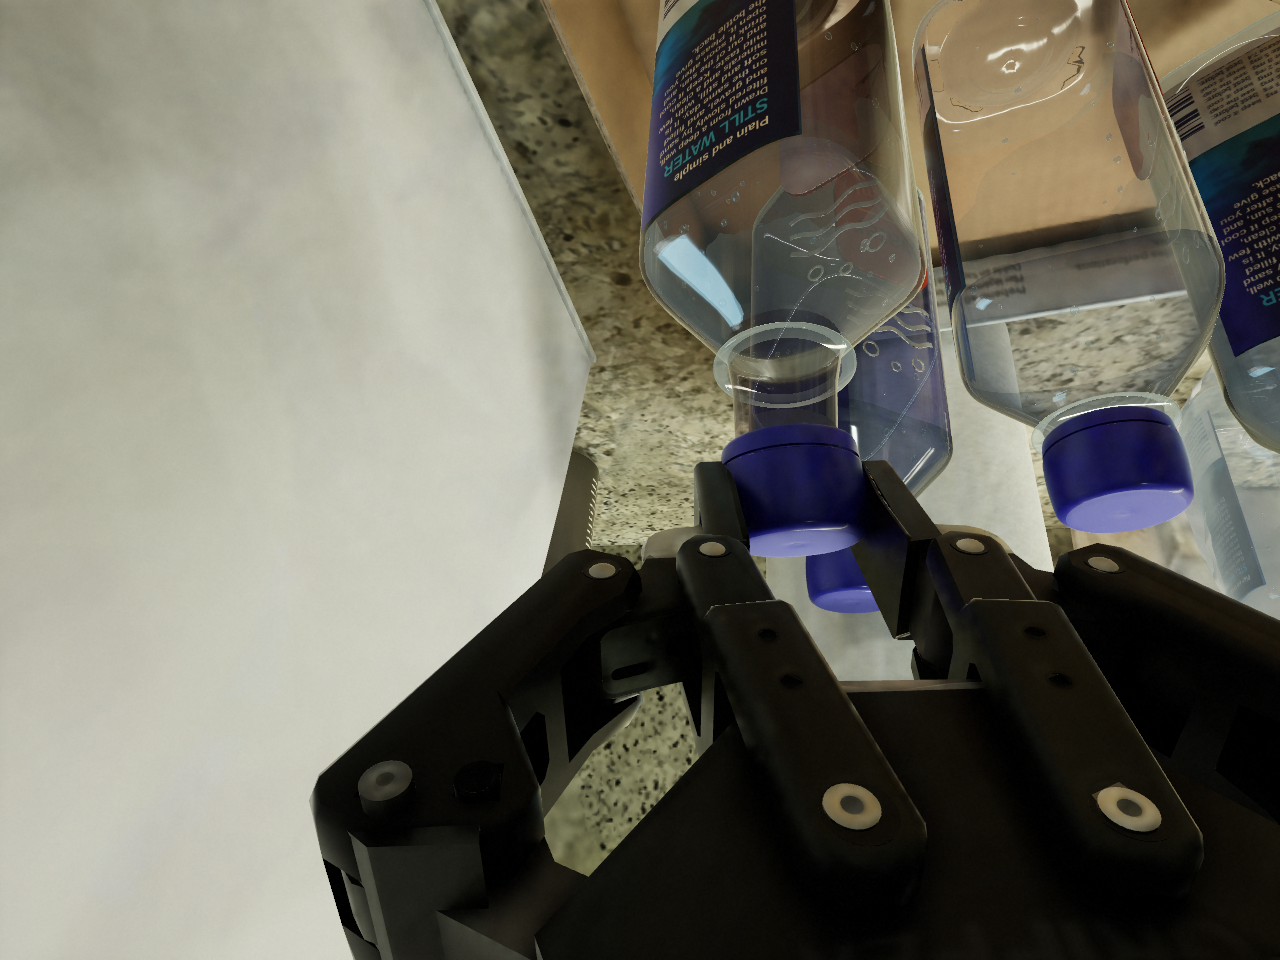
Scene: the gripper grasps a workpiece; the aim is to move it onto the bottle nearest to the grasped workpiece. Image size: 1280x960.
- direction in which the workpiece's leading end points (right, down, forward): [-0.02, -0.95, 0.31]
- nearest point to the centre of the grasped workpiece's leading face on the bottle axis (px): (786, 453)
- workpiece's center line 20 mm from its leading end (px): (795, 536)
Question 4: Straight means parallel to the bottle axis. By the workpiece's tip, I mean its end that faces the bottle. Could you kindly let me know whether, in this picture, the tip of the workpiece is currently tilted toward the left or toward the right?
The tip is tilted toward the left.
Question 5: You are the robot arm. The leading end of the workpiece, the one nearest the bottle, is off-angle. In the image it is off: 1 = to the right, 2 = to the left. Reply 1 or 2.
2
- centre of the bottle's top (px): (785, 436)
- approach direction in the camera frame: [0.06, -0.89, 0.45]
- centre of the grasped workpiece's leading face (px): (787, 447)
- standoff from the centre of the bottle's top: 0.45 cm
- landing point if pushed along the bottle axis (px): (786, 429)
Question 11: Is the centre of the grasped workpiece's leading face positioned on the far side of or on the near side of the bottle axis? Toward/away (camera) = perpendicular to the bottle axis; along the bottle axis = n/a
near side
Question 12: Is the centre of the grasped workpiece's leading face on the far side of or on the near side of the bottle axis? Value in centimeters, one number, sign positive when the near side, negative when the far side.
+0.27
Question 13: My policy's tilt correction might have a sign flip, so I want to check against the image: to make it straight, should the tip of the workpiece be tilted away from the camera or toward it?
The tip should be tilted away from the camera.
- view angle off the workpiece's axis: 70°
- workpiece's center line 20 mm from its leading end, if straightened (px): (789, 531)
